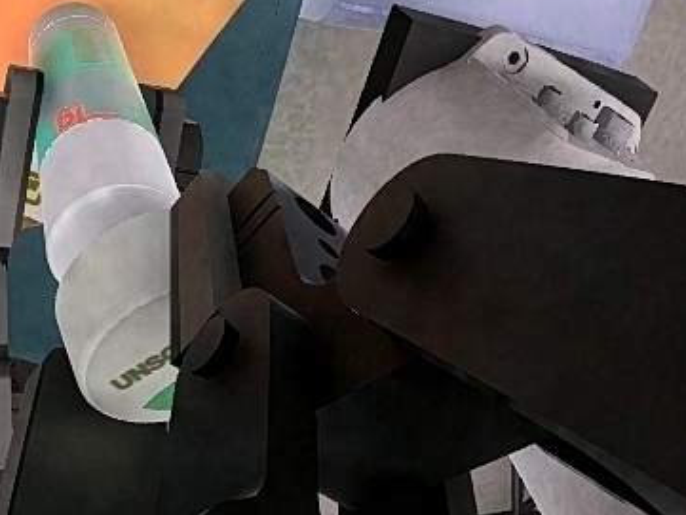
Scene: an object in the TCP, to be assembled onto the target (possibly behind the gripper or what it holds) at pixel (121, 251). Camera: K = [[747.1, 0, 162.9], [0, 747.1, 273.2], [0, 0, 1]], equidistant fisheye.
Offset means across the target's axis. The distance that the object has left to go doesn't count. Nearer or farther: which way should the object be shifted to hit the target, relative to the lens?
Farther
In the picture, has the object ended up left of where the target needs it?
No
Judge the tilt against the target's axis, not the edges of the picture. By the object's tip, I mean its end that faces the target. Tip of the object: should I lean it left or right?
Right.
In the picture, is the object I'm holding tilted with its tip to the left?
Yes
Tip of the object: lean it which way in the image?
Right
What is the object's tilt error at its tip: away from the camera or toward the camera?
The tip is off by 7° toward the camera.
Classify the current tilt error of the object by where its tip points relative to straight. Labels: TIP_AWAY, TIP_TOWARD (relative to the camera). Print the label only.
TIP_TOWARD
